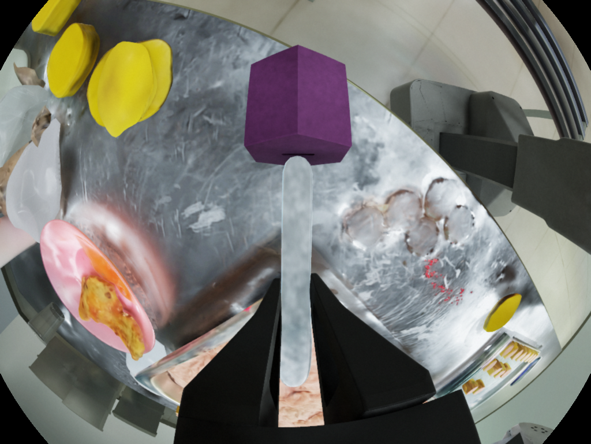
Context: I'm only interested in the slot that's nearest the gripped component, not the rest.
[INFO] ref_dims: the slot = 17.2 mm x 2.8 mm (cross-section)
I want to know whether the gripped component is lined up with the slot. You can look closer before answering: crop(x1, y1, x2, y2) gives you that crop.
crop(240, 130, 390, 280)
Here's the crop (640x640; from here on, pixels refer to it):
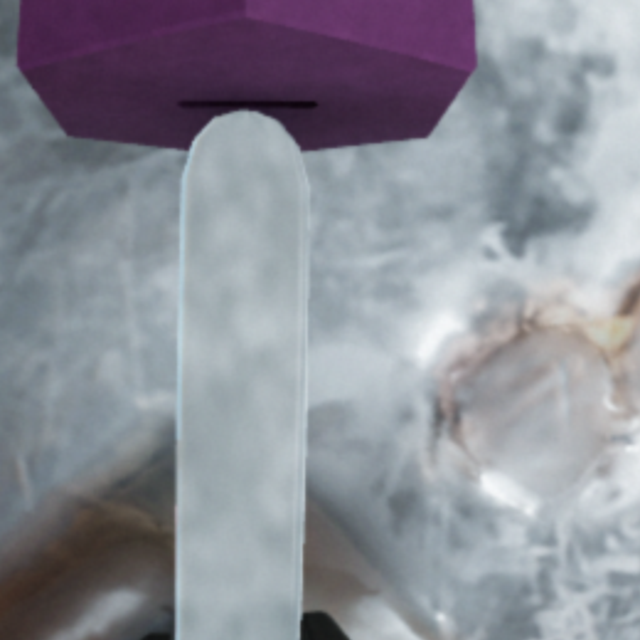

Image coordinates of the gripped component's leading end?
(246, 112)

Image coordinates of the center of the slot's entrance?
(247, 104)

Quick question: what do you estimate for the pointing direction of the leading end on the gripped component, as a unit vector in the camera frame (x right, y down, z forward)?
[0.02, -1.00, 0.01]

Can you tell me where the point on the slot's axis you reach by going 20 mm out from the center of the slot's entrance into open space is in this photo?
(246, 267)

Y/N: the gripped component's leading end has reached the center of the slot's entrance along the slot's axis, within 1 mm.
yes

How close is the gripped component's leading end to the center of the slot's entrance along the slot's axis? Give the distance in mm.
0 mm

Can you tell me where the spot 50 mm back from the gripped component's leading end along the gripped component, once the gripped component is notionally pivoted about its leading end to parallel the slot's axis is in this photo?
(244, 524)

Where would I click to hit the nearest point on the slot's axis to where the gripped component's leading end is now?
(247, 107)

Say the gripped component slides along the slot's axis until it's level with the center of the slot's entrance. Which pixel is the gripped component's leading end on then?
(246, 109)

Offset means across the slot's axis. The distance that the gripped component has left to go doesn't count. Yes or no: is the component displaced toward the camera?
No

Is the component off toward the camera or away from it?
away

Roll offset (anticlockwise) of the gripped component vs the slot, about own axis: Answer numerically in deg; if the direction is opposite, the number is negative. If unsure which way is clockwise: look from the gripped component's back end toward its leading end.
-9

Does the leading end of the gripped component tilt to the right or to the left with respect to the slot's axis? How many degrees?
right, 1°
